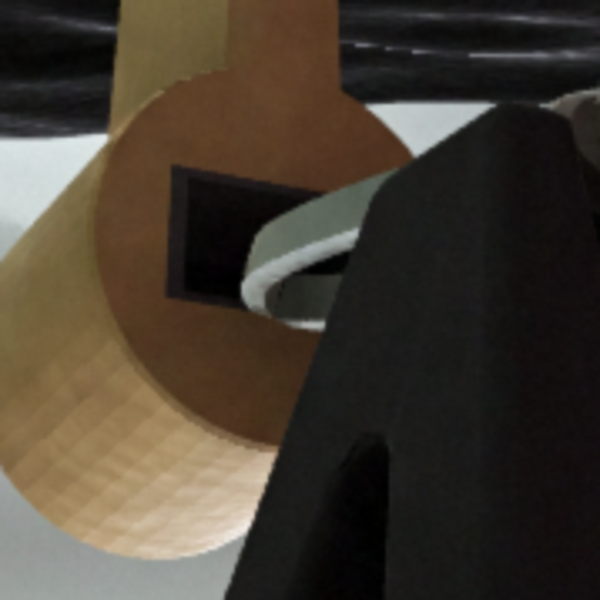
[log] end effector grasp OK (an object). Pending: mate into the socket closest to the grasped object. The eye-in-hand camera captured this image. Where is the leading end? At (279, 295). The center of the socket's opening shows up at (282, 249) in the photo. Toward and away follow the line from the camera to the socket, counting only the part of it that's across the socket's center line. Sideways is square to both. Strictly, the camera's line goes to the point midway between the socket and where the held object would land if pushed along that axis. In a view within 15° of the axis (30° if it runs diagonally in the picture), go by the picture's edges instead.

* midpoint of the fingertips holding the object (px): (568, 141)
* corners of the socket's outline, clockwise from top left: (188, 177), (374, 211), (375, 321), (183, 290)
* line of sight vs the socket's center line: 33°
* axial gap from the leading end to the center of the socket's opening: 6 mm
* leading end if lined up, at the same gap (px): (320, 215)
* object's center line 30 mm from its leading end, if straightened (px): (518, 88)
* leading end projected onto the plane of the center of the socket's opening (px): (241, 328)
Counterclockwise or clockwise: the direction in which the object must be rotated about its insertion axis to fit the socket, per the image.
counterclockwise
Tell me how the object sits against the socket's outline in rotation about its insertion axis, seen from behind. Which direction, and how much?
Clockwise, 12 degrees
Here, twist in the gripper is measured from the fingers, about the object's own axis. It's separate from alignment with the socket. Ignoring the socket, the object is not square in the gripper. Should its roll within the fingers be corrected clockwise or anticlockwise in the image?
Anticlockwise
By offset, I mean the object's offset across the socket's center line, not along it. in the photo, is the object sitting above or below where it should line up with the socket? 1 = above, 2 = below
2
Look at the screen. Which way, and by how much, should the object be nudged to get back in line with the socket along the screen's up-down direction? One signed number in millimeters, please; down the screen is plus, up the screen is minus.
-2 mm
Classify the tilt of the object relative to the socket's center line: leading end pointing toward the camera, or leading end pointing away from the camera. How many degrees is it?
away, 8°
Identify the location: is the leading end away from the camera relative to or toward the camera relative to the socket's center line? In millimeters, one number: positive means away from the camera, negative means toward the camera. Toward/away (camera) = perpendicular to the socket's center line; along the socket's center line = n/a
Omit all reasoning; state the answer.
-6
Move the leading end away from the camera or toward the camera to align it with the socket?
away
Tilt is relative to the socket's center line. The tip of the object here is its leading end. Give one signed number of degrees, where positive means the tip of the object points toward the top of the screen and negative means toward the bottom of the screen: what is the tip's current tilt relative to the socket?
6
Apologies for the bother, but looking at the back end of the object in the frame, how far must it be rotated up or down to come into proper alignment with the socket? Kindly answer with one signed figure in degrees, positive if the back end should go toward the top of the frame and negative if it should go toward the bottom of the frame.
+6°
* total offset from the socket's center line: 6 mm
